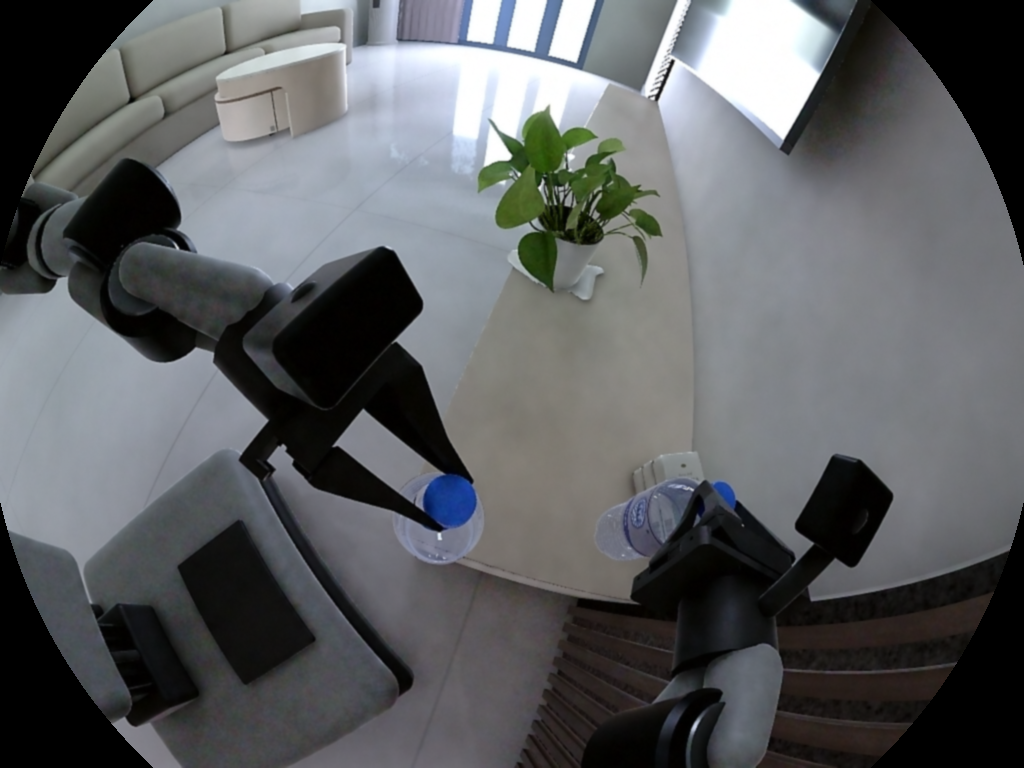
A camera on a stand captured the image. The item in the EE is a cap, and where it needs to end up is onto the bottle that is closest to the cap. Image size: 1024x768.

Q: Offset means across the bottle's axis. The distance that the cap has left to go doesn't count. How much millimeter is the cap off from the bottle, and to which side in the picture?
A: 6.7 mm to the right
